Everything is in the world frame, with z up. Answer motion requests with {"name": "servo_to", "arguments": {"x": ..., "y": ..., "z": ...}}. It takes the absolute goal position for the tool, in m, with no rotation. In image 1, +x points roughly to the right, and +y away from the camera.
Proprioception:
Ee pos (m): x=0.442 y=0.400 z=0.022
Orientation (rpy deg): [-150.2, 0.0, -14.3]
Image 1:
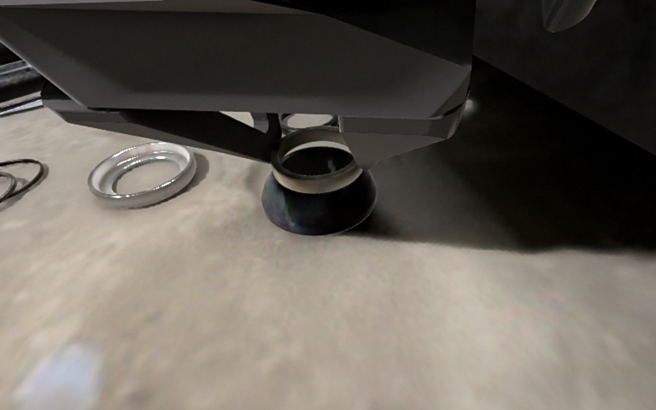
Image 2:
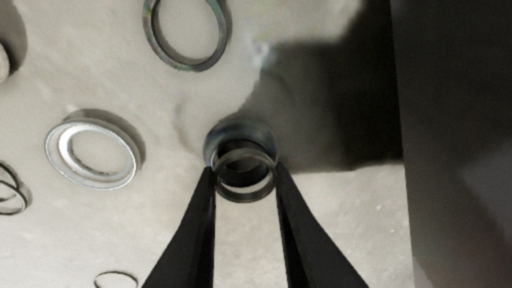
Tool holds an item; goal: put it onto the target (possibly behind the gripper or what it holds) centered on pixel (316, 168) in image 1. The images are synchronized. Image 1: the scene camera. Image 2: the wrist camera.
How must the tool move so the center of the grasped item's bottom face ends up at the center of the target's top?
{"name": "servo_to", "arguments": {"x": 0.441, "y": 0.404, "z": 0.017}}
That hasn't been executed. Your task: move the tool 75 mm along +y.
{"name": "servo_to", "arguments": {"x": 0.442, "y": 0.475, "z": 0.022}}
